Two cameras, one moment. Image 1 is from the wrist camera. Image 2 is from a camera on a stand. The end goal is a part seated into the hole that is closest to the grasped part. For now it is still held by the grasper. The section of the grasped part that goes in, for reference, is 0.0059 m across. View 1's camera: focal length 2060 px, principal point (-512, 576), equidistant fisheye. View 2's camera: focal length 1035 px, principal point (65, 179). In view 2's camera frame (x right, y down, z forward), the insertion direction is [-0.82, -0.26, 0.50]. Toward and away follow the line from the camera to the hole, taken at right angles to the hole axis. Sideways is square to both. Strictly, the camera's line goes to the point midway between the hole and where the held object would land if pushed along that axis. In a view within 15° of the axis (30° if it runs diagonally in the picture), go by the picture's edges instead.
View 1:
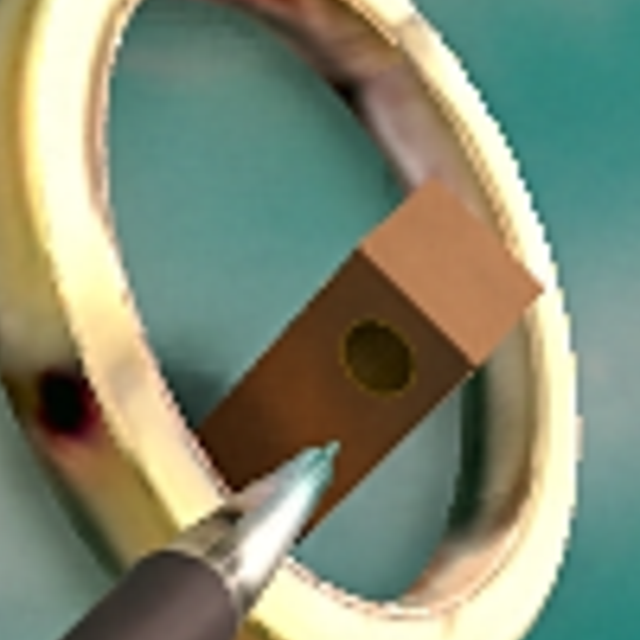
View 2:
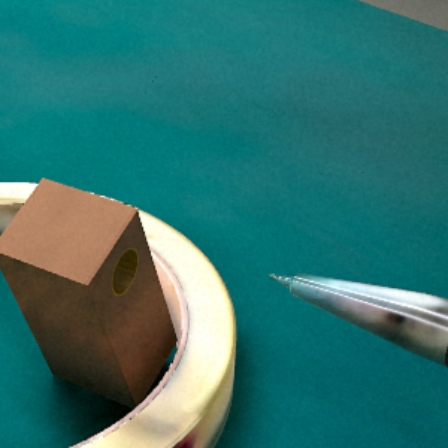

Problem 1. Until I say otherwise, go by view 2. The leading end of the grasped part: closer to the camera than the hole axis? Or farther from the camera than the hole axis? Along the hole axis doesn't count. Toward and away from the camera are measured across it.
Closer
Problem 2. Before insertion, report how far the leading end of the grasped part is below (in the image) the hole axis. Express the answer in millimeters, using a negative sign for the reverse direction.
-7
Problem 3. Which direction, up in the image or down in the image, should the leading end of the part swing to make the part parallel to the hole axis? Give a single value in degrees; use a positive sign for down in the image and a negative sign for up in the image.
-1
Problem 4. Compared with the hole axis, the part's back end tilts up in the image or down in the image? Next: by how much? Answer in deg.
1° up
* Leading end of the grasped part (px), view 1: (336, 445)
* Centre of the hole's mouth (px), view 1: (378, 358)
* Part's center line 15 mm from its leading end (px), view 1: (255, 531)
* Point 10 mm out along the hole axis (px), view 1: (332, 404)
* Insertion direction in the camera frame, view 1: [0.71, -0.49, 0.51]
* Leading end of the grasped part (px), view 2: (269, 275)
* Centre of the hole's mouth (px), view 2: (125, 271)
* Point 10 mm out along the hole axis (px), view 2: (180, 291)
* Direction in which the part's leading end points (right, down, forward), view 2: [-0.82, -0.25, 0.51]
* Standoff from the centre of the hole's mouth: 24 mm
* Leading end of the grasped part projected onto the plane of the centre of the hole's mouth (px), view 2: (123, 226)
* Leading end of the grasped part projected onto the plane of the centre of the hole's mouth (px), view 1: (448, 327)
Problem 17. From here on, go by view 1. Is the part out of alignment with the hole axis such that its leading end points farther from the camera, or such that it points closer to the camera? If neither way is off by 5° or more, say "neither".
neither
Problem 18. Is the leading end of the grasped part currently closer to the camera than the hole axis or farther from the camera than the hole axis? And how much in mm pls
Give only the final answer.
8 mm closer
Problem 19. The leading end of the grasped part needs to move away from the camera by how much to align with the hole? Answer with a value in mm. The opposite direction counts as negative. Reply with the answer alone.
8
